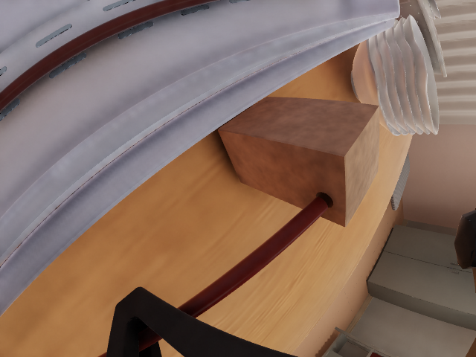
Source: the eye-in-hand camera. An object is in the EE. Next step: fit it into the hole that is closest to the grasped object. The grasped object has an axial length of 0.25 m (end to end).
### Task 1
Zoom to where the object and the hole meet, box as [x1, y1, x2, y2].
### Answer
[270, 160, 380, 270]
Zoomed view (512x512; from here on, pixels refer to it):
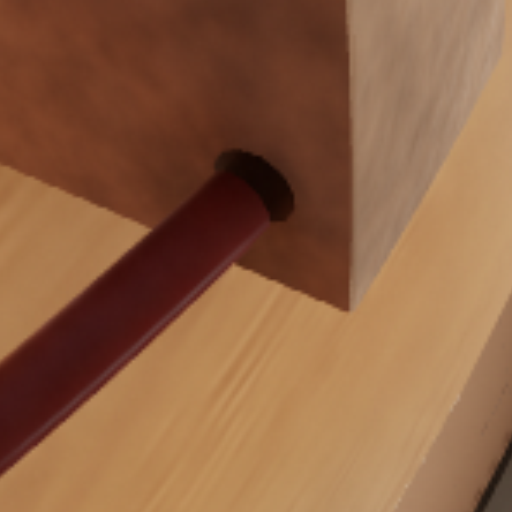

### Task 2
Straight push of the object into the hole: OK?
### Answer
Not yet. Swing the object's rear end 8° to the right and 5° toward the viewer, pivoting on its leading end. Then guide it straight in.
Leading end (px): (239, 202)
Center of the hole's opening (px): (253, 186)
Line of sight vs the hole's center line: 55°
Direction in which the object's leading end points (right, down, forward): [0.78, -0.56, 0.27]
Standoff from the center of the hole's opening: 2 mm
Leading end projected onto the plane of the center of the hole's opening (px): (254, 183)
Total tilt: 9°
